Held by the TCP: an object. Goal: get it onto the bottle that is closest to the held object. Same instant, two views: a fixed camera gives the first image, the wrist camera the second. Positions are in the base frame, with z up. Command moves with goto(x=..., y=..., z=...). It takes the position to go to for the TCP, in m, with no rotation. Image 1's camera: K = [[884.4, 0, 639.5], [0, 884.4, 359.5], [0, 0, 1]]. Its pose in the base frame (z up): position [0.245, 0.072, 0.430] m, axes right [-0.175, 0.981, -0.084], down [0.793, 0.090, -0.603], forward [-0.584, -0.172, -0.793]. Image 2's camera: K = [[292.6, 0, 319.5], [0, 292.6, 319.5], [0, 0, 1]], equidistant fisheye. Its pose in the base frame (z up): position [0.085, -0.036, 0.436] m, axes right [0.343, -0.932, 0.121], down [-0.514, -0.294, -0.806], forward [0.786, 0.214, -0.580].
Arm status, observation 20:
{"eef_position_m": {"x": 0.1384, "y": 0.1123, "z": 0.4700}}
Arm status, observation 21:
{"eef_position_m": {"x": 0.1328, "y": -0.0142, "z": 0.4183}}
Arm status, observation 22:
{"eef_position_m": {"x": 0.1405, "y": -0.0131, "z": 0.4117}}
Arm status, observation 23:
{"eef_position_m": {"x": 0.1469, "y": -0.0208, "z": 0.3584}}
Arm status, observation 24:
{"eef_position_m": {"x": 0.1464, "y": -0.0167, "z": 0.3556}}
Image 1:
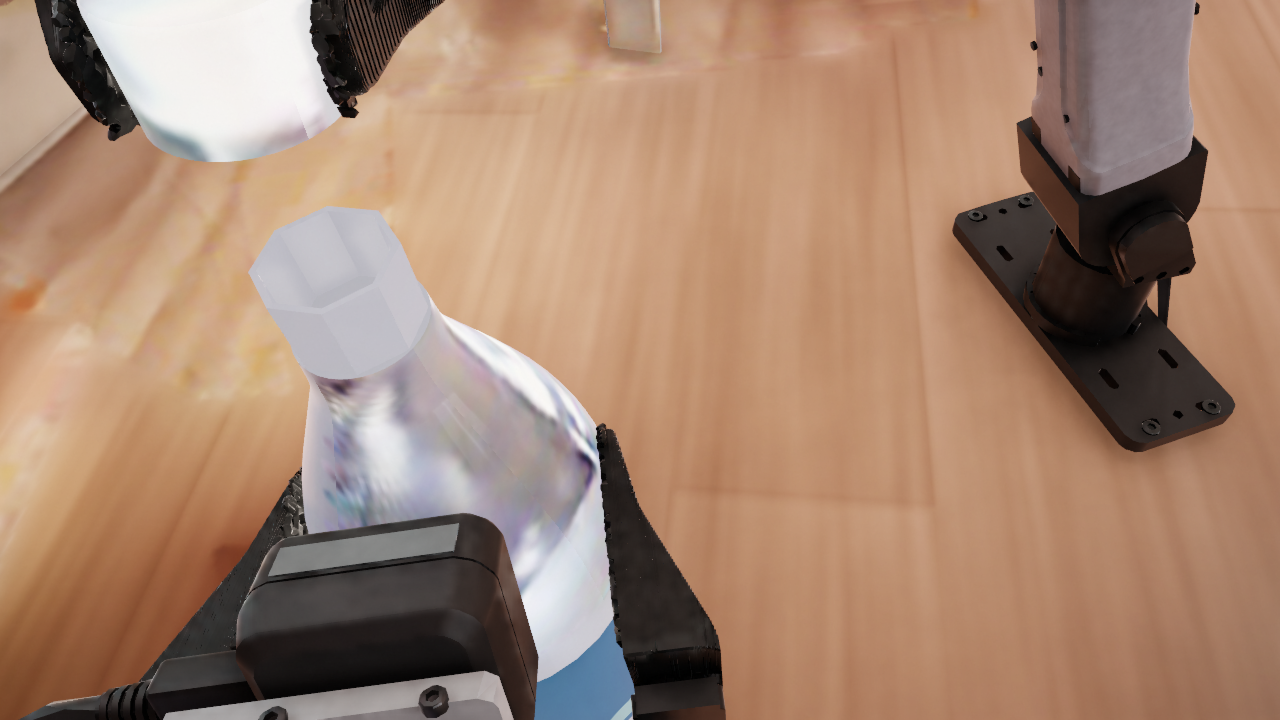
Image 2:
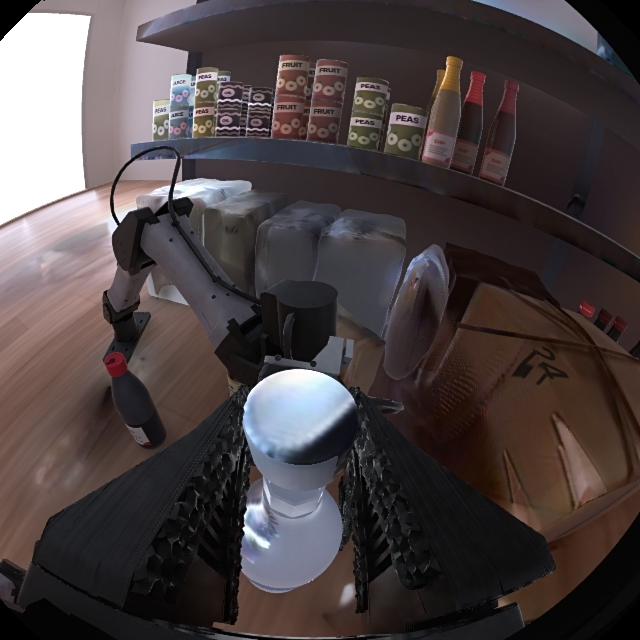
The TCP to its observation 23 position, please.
goto(x=0.1469, y=-0.0208, z=0.3584)
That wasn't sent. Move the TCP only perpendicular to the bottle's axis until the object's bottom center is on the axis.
goto(x=0.1494, y=-0.0155, z=0.3556)
